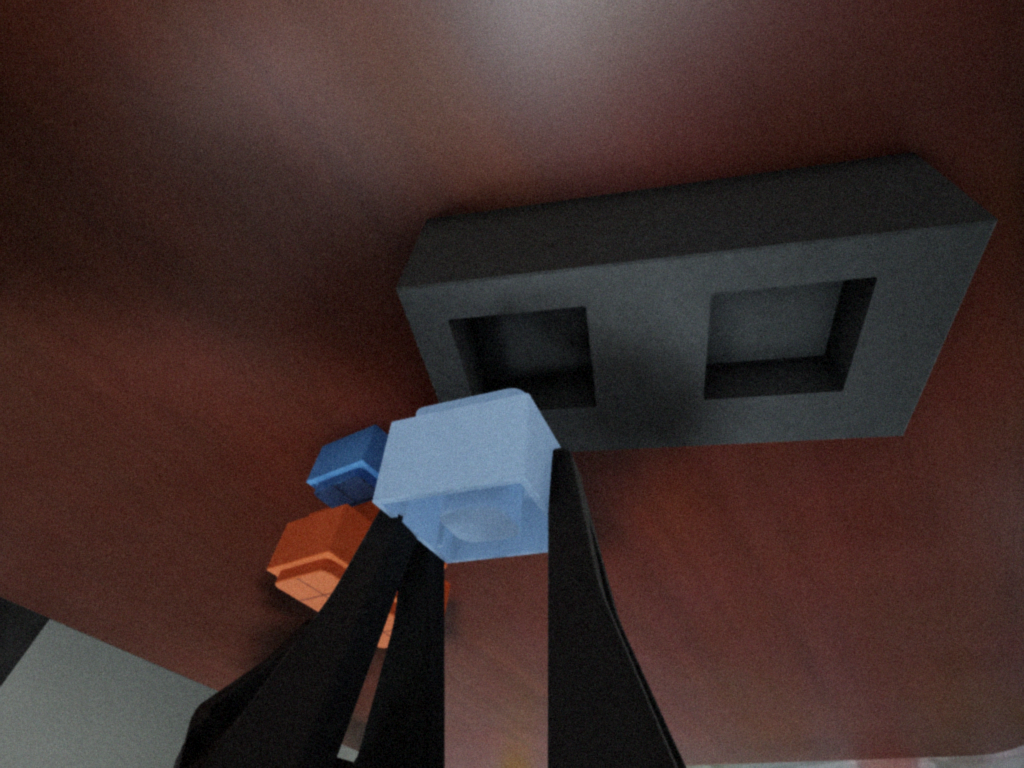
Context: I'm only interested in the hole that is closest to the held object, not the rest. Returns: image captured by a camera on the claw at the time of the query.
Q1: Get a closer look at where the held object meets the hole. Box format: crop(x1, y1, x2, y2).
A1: crop(340, 230, 670, 560)
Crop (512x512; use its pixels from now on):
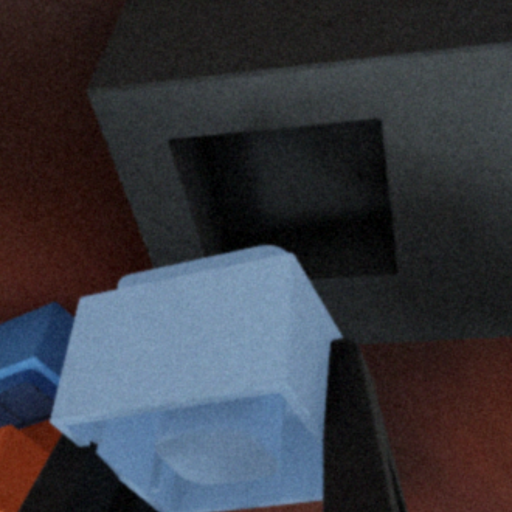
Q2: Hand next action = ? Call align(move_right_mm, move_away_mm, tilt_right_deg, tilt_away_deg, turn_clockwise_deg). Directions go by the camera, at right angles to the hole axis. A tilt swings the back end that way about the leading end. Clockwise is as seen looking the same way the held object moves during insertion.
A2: align(6.9, -0.4, -3, -7, 11)
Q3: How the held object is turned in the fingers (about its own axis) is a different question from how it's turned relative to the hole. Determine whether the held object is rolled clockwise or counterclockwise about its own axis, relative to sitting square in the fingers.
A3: counterclockwise
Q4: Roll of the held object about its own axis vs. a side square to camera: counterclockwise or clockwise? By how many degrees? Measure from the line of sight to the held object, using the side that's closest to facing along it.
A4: 27° counterclockwise
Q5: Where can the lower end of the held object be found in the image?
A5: [231, 310]
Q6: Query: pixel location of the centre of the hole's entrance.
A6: [289, 210]
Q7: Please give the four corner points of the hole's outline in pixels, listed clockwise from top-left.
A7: [167, 139], [380, 117], [398, 274], [214, 286]
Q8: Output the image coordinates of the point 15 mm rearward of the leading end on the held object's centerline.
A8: [223, 399]
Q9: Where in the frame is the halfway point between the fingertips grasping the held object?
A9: [237, 367]
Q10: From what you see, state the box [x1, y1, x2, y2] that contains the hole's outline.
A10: [167, 117, 398, 286]
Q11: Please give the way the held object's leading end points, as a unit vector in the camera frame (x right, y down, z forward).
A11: [0.05, -0.77, 0.64]
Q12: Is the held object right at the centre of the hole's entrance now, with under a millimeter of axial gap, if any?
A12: no
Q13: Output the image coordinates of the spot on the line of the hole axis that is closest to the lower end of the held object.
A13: [277, 315]
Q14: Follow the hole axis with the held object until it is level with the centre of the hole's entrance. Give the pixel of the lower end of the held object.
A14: [249, 206]
